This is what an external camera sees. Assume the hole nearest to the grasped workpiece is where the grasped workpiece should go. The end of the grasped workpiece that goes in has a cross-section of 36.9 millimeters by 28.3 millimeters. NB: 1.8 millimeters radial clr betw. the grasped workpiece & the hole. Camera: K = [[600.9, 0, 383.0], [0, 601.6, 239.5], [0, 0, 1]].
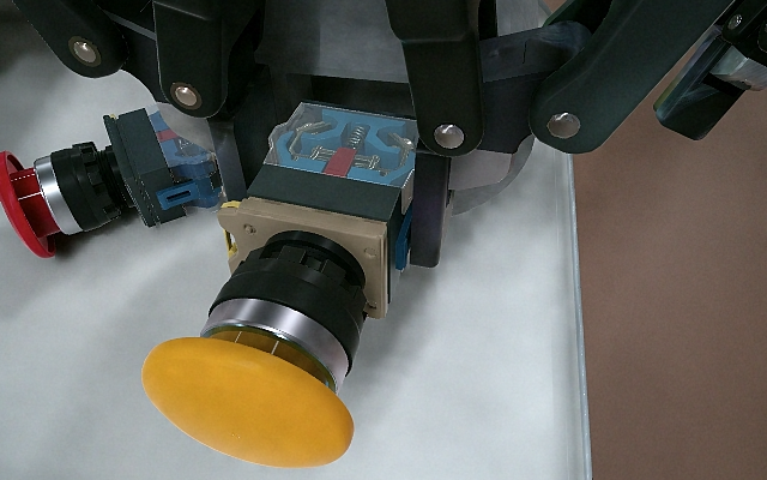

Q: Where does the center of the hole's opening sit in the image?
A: (370, 127)
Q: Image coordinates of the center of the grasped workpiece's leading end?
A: (368, 151)
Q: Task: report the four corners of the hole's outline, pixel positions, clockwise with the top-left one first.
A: (285, 72), (452, 87), (443, 176), (302, 161)
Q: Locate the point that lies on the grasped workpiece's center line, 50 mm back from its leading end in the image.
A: (299, 300)
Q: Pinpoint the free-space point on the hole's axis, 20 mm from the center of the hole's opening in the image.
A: (356, 186)
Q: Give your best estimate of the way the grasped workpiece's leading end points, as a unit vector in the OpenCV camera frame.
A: [0.27, -0.71, 0.65]
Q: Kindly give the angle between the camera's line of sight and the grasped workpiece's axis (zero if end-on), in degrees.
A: 42°
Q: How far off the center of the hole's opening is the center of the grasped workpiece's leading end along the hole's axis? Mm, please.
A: 5 mm
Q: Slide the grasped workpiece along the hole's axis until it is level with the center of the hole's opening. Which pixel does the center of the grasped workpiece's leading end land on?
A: (371, 136)
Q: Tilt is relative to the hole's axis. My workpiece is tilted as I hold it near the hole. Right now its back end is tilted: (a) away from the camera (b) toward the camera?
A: b
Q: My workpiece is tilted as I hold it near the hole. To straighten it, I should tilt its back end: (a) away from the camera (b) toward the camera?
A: a
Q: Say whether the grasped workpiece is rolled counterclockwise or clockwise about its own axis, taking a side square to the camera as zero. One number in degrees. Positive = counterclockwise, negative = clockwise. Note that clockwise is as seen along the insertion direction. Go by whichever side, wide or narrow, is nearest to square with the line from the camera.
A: 21
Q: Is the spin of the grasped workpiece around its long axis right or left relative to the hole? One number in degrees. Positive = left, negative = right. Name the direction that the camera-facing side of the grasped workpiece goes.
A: 1
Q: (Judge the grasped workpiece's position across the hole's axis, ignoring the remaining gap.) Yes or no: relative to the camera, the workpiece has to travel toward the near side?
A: Yes
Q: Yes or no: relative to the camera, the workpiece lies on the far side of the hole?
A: Yes
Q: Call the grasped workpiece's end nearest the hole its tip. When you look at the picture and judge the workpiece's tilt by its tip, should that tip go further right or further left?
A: The tip should go further left.
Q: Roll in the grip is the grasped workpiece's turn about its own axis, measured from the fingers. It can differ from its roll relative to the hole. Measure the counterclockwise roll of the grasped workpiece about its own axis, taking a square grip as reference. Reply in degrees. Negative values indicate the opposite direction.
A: 1
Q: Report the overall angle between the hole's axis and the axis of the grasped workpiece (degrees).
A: 10°
